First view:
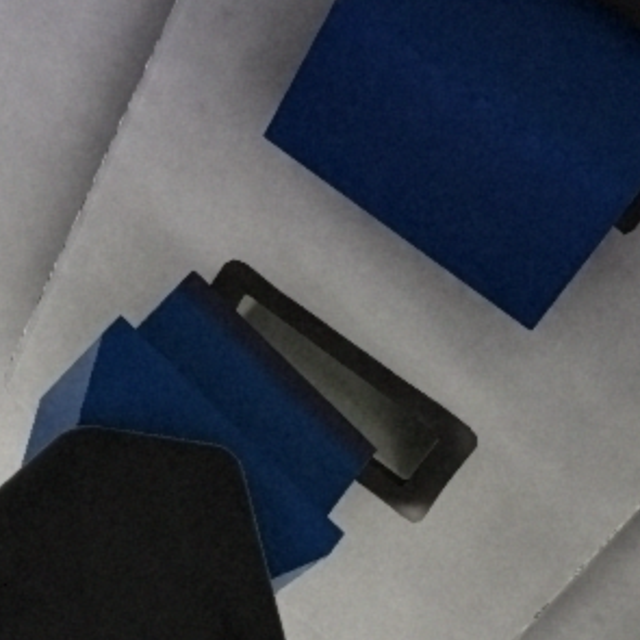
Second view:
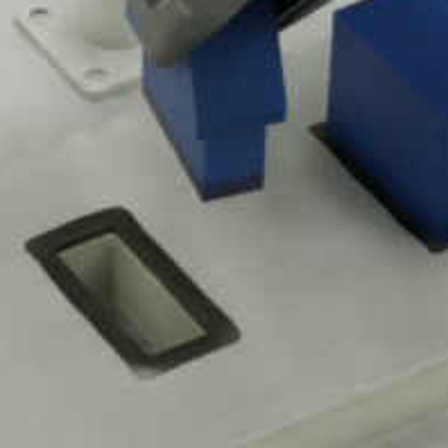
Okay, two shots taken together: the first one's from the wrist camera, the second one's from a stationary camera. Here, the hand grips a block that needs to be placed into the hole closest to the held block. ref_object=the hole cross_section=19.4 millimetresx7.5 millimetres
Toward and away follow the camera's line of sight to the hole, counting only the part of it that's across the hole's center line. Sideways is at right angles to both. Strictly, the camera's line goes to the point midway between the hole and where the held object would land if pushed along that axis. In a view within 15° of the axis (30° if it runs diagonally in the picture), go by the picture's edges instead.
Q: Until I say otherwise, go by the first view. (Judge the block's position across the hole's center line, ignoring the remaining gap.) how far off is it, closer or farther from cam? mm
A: closer, 10 mm
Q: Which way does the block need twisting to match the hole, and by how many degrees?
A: Counterclockwise, 11.6°
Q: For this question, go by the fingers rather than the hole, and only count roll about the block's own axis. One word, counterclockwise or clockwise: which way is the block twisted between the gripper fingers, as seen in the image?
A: clockwise
